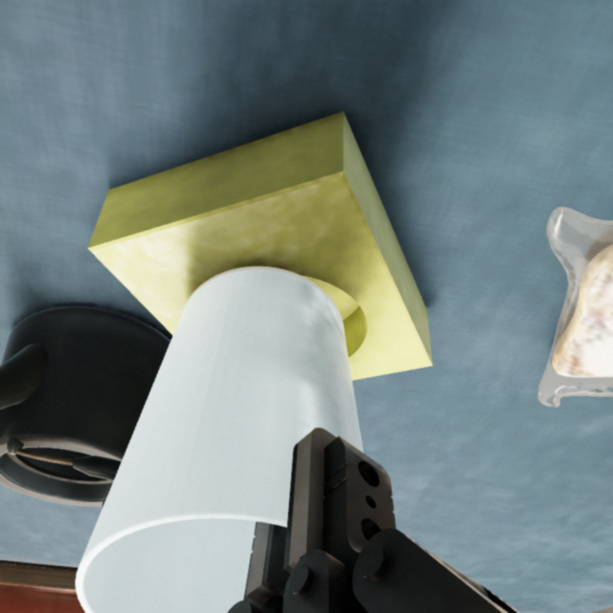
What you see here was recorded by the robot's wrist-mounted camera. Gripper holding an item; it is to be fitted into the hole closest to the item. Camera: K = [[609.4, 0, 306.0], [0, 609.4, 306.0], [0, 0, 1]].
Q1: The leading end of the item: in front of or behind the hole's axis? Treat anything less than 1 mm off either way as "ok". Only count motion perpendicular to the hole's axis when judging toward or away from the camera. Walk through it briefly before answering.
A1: Leading end at (262, 333), hole at (284, 328)
Gap along the axis ≈ 9.5 mm
Pushed straight in, it lands at (264, 314)
Its miss has a component of 12.5 px toward the viewer
Scale that way ≈ 1.51 px/mm
Offset = 12.5 / 1.51 = 8.3 mm
Answer: in front
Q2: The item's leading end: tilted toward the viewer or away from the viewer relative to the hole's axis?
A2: away
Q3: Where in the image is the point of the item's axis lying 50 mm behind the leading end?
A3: (251, 433)
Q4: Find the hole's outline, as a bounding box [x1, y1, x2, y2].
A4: [201, 273, 367, 372]
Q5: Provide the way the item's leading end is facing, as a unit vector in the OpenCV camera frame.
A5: [0.01, -0.60, 0.80]
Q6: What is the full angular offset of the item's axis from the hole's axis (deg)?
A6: 14°
